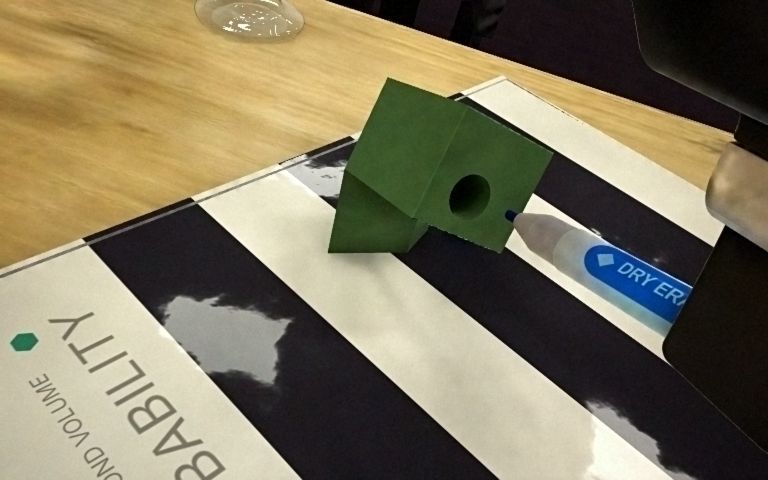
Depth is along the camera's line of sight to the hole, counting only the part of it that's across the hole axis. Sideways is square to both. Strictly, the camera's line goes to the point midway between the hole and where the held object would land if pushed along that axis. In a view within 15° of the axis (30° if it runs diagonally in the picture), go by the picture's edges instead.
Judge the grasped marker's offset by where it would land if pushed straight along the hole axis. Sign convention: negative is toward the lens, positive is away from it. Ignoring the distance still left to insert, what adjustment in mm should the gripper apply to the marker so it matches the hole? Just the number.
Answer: -8.4

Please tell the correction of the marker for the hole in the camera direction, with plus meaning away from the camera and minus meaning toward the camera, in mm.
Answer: -8.4 mm
